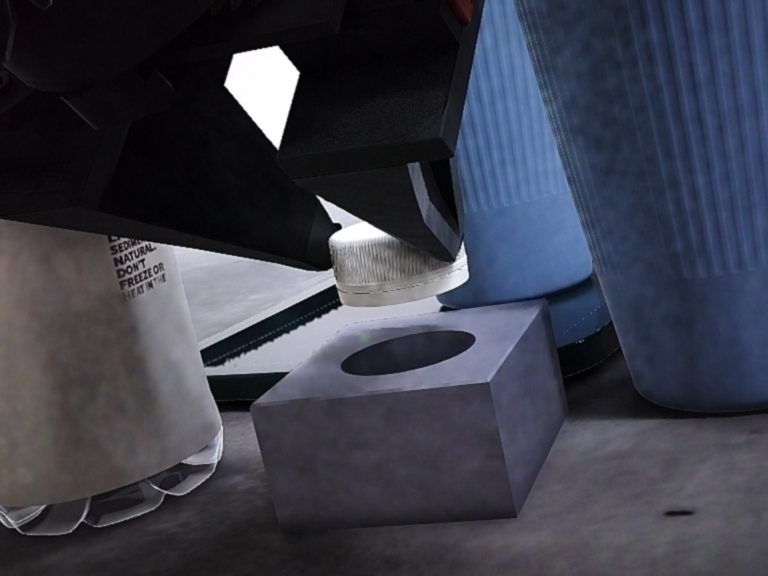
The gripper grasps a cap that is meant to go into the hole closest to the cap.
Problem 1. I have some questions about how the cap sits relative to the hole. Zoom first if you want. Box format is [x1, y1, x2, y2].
[250, 150, 530, 430]
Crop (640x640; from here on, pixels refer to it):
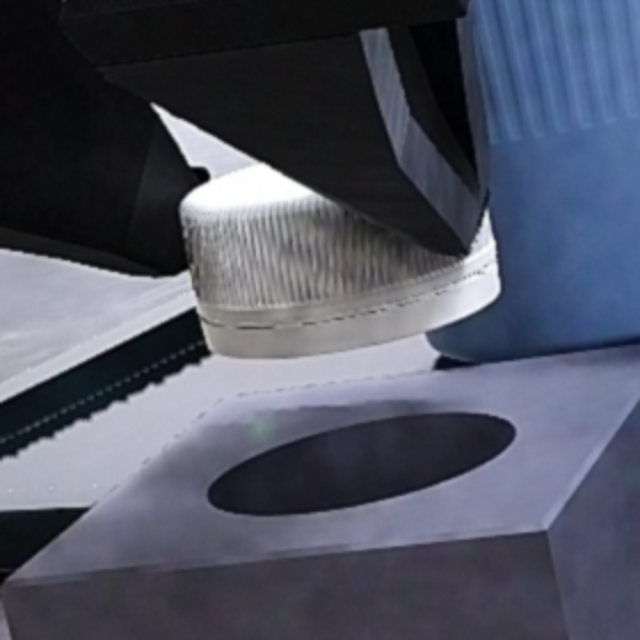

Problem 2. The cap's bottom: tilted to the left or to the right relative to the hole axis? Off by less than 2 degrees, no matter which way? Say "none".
none

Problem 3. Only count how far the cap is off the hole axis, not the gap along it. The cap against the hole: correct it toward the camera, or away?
toward the camera

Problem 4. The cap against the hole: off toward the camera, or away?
away

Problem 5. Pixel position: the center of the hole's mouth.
[360, 461]

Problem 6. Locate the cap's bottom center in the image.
[353, 316]

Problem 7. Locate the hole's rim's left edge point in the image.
[206, 495]

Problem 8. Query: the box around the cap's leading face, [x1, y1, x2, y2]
[207, 276, 501, 360]

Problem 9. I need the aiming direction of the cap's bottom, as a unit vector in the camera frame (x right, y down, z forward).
[0.19, 0.96, 0.21]

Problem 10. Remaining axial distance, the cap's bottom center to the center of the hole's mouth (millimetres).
13.9 mm

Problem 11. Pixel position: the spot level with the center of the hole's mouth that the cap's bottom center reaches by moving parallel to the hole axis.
[382, 448]
